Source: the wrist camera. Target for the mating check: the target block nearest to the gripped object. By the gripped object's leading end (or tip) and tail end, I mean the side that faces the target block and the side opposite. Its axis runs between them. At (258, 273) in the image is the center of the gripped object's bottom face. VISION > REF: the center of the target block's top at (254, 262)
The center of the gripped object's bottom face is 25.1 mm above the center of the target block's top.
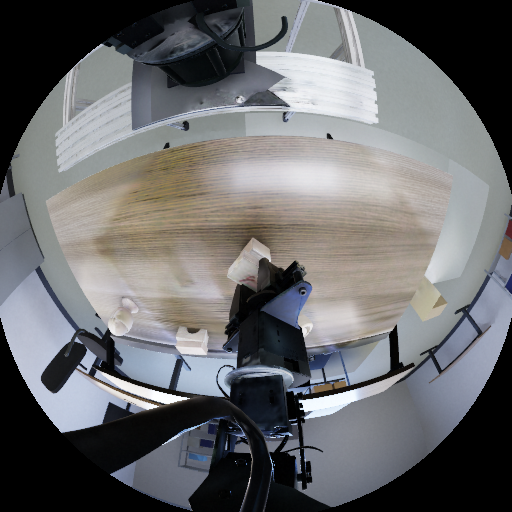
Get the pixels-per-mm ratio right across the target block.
0.8
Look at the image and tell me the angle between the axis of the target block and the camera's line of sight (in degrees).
33 deg
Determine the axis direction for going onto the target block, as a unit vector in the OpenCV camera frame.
[0.01, -0.51, 0.86]
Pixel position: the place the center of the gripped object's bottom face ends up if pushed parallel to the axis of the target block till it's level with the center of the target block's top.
(258, 261)
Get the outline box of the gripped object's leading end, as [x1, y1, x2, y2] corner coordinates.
[228, 249, 288, 294]
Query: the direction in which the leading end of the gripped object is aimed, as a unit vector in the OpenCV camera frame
[-0.01, -0.49, 0.87]
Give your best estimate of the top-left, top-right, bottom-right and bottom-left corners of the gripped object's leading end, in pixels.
(244, 249), (288, 278), (271, 294), (228, 268)
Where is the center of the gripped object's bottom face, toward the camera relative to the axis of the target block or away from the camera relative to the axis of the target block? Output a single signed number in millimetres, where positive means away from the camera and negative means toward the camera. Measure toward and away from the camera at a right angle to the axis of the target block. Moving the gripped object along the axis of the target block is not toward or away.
-2.0
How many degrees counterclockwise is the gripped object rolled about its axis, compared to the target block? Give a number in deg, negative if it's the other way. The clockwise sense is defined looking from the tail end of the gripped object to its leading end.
-1
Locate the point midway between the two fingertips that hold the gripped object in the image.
(258, 277)
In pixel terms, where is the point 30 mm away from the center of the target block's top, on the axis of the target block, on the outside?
(254, 278)
